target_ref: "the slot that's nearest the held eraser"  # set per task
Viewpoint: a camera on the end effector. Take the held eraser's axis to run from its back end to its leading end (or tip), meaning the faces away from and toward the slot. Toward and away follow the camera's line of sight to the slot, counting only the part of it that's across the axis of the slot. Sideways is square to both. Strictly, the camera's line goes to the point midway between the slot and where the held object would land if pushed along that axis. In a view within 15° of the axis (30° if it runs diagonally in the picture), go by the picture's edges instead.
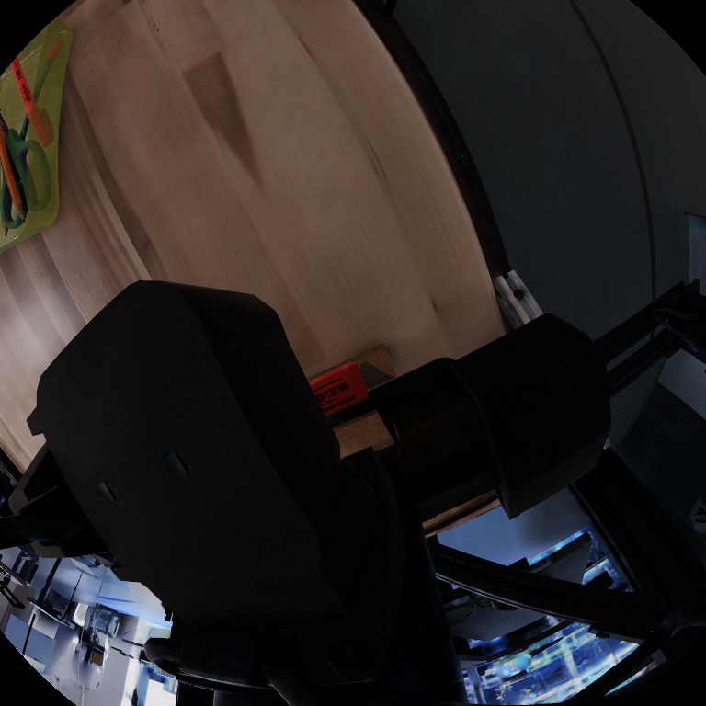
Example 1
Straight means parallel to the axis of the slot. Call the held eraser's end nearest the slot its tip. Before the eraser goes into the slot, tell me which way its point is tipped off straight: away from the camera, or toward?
Toward
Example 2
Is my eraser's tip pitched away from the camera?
No.
